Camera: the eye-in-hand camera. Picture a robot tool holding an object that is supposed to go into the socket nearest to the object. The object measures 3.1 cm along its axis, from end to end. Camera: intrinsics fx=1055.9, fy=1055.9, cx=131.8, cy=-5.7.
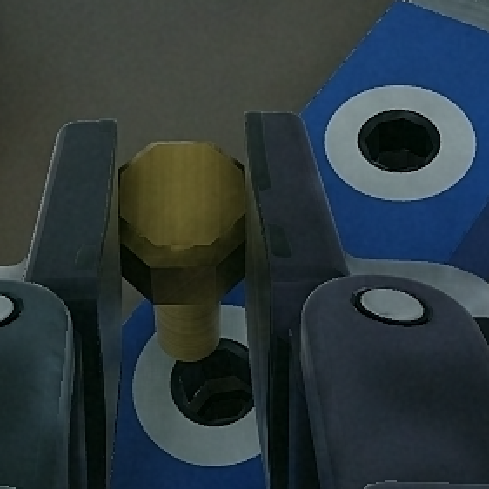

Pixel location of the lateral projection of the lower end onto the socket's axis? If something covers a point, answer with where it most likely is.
(212, 370)

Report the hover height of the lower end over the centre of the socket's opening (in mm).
2.6

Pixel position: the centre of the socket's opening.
(215, 380)

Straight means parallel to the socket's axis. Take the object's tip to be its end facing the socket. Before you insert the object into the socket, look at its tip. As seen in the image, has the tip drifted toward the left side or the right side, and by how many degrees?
The left side, 7 degrees

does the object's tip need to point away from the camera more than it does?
no

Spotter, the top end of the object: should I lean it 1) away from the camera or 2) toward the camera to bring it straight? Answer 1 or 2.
1

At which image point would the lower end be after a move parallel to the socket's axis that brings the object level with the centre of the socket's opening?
(192, 350)

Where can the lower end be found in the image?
(188, 339)

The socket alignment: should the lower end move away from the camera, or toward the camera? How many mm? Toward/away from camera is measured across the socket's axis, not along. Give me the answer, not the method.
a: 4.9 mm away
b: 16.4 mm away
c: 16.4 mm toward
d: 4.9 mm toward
d

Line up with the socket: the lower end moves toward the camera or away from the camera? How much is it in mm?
4.9 mm toward

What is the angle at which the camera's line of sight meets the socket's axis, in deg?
28

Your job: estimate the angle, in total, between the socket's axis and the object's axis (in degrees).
8
